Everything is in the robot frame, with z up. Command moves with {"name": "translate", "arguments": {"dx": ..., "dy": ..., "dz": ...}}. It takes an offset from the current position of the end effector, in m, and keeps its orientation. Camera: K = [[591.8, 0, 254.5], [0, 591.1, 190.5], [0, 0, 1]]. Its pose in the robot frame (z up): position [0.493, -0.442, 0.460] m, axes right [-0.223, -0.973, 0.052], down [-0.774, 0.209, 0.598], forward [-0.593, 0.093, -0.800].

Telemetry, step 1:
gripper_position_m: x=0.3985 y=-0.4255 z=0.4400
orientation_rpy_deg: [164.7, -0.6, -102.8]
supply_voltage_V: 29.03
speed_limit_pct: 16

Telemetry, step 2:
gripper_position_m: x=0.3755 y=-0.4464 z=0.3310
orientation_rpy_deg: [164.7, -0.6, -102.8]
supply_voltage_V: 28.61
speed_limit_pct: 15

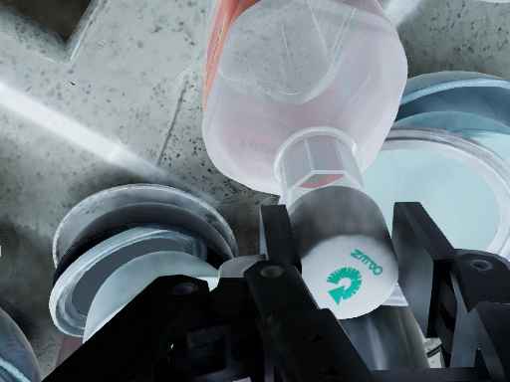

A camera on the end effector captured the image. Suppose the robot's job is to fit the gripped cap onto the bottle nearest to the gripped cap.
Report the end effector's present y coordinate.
-0.4464

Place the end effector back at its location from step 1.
{"name": "translate", "arguments": {"dx": 0.0230, "dy": 0.0209, "dz": 0.1090}}

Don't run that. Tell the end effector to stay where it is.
{"name": "translate", "arguments": {"dx": 0.0000, "dy": 0.0000, "dz": 0.0000}}
